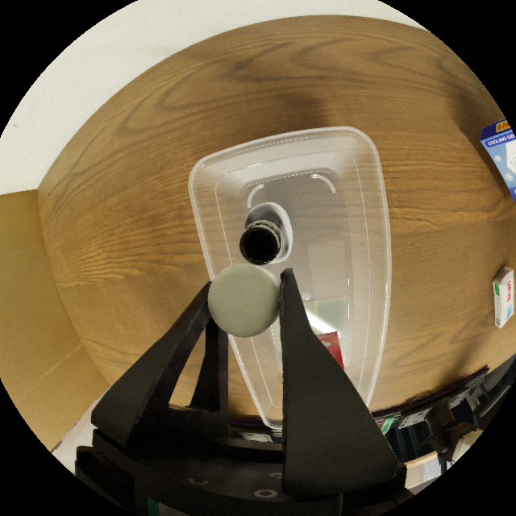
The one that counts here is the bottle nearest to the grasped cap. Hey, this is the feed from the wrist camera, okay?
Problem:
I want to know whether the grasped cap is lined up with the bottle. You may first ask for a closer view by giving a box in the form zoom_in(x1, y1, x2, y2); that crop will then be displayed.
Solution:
zoom_in(180, 180, 360, 360)
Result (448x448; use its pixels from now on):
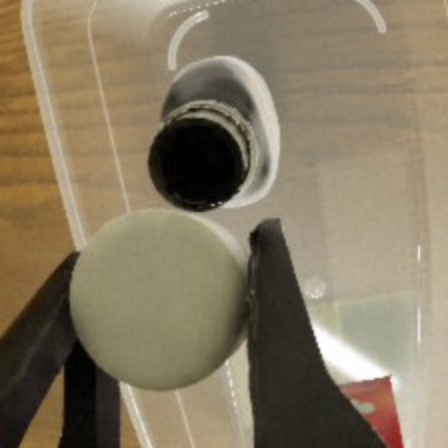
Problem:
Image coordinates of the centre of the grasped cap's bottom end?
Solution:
(177, 294)
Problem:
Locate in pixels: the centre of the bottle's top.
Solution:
(194, 166)
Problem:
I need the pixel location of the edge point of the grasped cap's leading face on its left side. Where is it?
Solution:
(103, 285)
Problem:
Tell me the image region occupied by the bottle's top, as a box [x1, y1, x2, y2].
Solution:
[147, 117, 243, 212]
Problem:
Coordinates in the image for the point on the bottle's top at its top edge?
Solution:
(194, 116)
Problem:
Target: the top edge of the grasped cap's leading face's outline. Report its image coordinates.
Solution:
(185, 213)
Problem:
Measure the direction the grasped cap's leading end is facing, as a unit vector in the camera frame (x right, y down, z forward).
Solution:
[0.23, 0.12, 0.97]
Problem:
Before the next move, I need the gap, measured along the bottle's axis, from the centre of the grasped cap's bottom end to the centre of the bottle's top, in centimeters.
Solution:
3.86 cm
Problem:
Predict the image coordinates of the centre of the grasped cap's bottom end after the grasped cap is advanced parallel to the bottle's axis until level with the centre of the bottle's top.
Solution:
(211, 223)
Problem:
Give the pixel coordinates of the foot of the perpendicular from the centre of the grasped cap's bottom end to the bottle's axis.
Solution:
(151, 215)
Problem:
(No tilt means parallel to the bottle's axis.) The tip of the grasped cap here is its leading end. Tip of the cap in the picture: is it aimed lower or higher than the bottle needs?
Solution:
lower
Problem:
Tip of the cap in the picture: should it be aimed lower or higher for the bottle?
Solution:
higher
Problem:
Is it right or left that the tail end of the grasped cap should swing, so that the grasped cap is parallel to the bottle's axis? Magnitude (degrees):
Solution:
right, 3°
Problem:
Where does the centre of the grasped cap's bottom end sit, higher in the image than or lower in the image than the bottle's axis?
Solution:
lower
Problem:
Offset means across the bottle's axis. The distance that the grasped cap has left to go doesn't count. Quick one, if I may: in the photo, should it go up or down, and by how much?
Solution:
Up, 14.9 mm
